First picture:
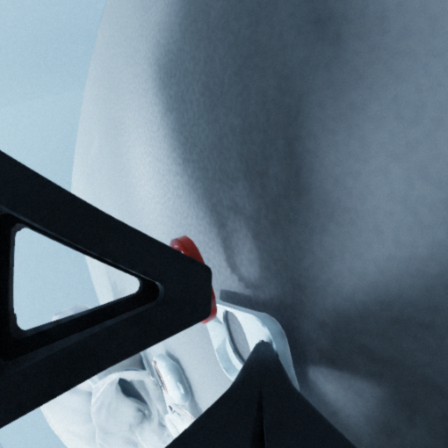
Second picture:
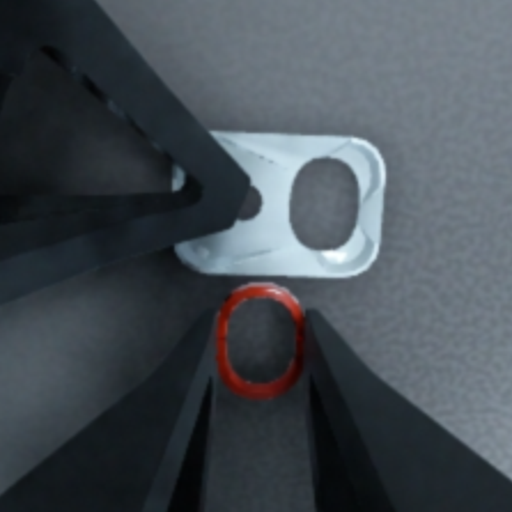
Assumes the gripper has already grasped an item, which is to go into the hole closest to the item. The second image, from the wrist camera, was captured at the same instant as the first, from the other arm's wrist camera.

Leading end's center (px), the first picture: (197, 278)
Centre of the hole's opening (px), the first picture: (241, 352)
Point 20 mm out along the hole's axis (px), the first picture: (191, 375)
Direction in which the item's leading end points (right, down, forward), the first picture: [0.80, -0.31, 0.51]
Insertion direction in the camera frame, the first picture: [0.81, -0.29, 0.51]
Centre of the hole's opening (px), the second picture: (278, 206)
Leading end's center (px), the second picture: (260, 338)
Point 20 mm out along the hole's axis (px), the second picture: (283, 220)
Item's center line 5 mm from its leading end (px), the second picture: (260, 346)
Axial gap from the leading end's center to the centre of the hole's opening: 8.9 mm
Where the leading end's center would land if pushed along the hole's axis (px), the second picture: (259, 323)
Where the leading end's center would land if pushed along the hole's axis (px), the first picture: (221, 269)

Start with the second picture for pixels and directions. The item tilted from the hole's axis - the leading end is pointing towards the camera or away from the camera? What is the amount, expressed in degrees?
Away, 1 deg

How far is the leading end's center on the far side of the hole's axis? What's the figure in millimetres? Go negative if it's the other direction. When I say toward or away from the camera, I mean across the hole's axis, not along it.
30.6

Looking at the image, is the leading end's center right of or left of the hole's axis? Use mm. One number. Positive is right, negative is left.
-8.4

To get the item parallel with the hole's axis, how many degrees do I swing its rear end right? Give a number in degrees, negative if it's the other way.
0

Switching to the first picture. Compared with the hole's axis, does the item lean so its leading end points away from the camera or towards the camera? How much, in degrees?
0 deg
